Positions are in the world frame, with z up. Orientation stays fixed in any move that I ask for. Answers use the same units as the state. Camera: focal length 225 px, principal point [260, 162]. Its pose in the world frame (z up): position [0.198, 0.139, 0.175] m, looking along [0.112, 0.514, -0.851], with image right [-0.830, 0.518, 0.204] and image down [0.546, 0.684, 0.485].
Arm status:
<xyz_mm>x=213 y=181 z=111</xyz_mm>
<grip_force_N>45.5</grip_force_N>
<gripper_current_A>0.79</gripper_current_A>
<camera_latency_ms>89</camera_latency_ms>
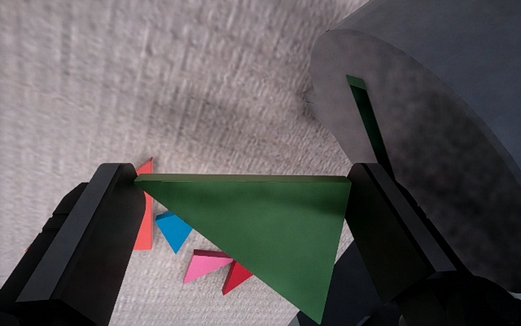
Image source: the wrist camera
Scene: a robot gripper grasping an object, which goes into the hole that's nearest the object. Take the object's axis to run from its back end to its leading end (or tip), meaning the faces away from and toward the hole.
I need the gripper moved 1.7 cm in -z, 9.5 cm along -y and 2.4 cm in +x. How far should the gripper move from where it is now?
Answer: x=24 y=-95 z=-17
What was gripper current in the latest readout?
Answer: 0.79 A
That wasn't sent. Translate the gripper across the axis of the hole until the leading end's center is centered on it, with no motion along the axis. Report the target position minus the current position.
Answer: x=0 y=0 z=0
